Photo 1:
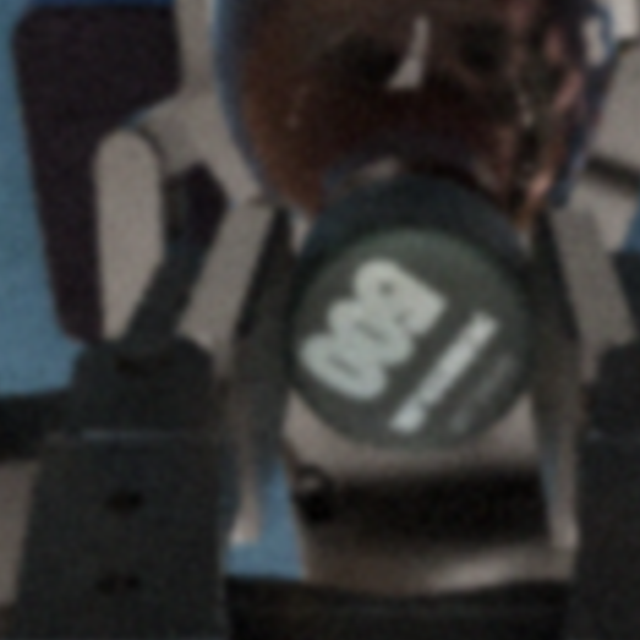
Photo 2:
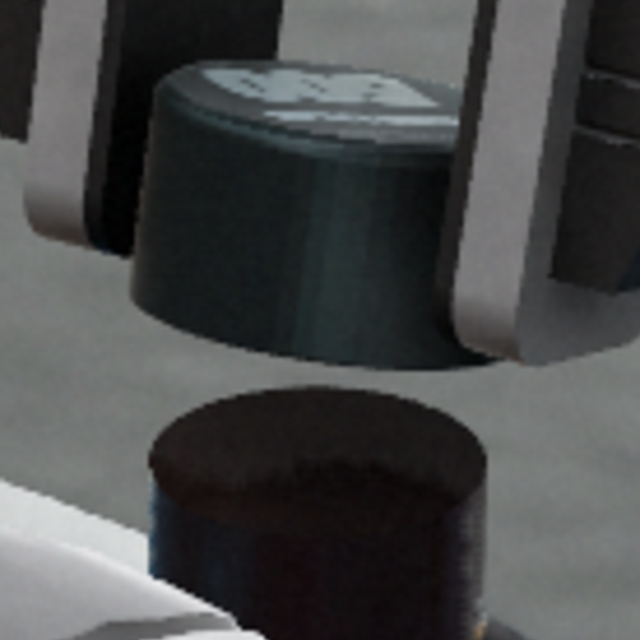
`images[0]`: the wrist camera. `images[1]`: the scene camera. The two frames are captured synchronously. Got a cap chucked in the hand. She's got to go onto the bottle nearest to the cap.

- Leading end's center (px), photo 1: (411, 287)
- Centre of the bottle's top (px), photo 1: (411, 238)
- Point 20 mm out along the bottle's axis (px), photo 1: (410, 343)
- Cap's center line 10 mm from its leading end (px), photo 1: (410, 324)
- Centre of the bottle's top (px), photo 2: (317, 459)
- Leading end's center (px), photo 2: (324, 319)
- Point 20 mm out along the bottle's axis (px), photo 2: (321, 201)
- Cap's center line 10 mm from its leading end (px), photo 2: (343, 181)
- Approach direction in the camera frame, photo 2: [-0.01, 0.90, 0.44]
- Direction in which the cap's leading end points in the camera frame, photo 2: [-0.13, 0.96, 0.24]
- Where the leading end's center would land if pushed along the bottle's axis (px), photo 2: (322, 456)
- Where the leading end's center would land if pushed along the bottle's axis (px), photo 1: (411, 234)
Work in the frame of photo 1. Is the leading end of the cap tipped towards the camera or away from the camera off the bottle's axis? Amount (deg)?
14 deg away
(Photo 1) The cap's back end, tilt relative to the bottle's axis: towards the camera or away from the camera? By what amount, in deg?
14 deg towards
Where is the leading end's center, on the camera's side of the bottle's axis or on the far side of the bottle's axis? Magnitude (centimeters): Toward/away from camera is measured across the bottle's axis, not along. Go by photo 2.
0.1 cm to the far side
